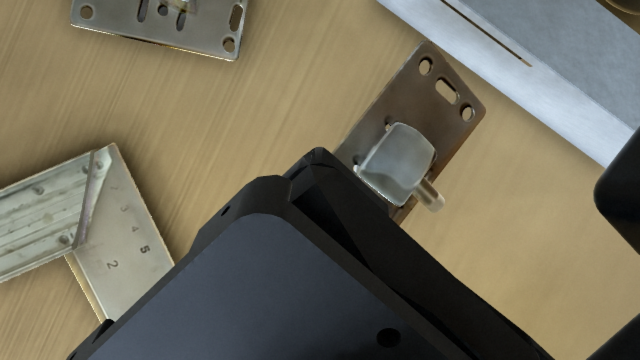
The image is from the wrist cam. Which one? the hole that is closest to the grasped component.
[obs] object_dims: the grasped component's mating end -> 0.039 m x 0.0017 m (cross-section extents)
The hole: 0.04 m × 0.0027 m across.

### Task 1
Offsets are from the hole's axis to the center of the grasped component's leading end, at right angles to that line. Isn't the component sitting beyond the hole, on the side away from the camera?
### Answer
No
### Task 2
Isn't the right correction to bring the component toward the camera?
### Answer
No
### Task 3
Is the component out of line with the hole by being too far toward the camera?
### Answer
Yes
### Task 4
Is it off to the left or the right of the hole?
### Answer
right
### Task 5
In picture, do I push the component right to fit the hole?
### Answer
No
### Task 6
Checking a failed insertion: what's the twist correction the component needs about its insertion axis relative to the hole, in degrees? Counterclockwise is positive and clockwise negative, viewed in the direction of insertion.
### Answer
21°
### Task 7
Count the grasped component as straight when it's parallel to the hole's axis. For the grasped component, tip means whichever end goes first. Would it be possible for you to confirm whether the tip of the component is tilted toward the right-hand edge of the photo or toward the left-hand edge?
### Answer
It is tilted toward the right-hand edge.
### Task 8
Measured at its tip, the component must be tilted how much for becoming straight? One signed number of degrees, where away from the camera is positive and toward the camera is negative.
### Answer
-7°
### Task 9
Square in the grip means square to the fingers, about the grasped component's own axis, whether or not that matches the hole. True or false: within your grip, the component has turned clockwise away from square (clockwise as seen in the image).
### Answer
True
